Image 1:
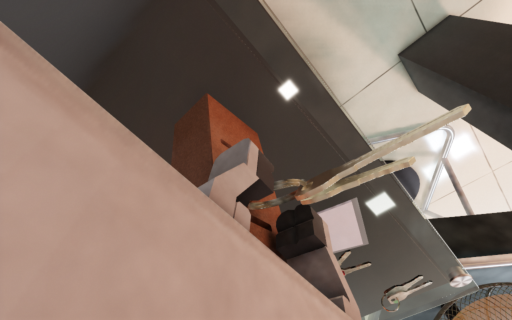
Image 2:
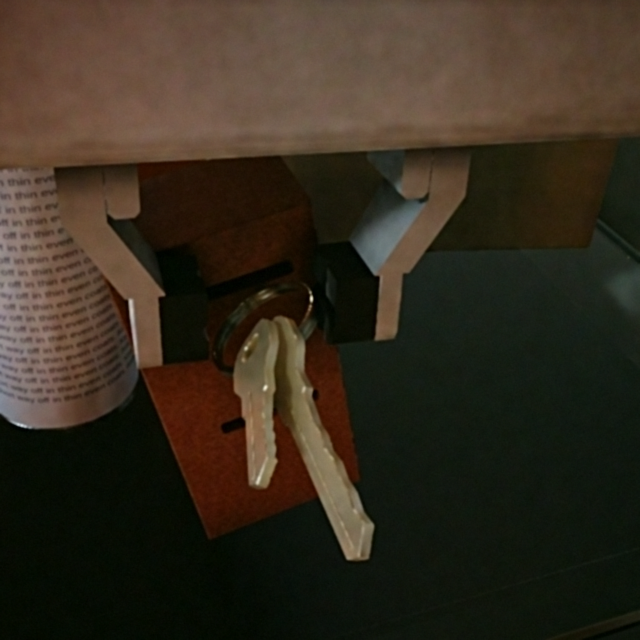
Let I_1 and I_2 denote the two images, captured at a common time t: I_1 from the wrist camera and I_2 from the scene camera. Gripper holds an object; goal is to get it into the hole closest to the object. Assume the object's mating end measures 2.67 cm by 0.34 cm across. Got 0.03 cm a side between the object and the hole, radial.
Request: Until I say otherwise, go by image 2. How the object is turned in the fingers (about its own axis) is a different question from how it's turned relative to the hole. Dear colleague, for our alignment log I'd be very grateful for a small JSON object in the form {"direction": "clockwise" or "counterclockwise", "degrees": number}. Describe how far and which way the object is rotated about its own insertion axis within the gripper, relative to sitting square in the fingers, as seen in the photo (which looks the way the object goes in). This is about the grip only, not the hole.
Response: {"direction": "counterclockwise", "degrees": 34}
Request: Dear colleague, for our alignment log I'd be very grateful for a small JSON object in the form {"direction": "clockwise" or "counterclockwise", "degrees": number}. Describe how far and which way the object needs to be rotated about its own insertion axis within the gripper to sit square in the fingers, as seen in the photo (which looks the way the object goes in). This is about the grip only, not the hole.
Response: {"direction": "clockwise", "degrees": 34}
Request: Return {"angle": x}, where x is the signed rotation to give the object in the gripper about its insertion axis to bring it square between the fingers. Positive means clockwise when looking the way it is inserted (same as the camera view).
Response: {"angle": 34}
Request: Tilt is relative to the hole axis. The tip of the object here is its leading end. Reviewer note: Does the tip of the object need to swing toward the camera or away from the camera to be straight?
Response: The tip needs to swing 8° toward the camera.
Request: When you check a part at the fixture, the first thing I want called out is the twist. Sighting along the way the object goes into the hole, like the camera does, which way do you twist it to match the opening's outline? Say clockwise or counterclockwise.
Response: clockwise
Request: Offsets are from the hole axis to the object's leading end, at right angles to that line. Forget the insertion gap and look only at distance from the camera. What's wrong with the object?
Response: Too far from the camera.
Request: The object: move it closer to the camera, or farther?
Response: Closer
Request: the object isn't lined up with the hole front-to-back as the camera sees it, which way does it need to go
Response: forward, toward the camera
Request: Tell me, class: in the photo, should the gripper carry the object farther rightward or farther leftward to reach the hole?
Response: It should carry it farther leftward.
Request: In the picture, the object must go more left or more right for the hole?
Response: More left
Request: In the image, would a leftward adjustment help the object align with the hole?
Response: Yes
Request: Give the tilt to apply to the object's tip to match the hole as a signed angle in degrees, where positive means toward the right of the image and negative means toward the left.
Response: -5°
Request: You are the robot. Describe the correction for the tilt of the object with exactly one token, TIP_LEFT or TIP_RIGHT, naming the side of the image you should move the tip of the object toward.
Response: TIP_LEFT
